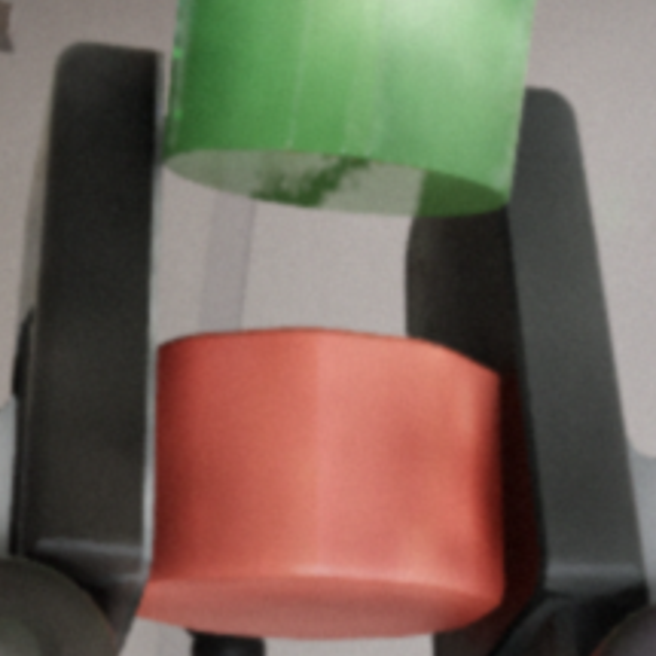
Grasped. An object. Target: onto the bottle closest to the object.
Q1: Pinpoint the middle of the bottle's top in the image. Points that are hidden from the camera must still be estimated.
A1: (335, 186)
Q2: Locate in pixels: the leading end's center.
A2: (308, 385)
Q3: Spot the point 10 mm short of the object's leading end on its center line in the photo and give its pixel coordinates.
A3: (303, 542)
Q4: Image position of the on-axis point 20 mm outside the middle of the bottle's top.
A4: (294, 529)
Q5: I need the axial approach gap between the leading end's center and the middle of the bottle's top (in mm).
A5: 11.2 mm
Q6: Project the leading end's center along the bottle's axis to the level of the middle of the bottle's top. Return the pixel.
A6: (328, 208)
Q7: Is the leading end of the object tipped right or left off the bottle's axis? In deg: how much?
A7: left, 5°
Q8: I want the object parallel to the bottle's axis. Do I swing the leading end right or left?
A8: right
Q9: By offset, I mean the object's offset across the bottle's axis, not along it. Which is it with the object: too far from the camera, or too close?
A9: Too far from the camera, 8.8 mm.
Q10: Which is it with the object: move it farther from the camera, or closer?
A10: Move it closer to the camera, 8.8 mm.
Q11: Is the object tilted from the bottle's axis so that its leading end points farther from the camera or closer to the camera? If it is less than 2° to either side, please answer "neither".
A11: farther
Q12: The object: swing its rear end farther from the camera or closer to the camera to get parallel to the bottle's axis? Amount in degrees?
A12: farther, 14°
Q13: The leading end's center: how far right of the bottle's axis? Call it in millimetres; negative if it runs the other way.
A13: -0.2
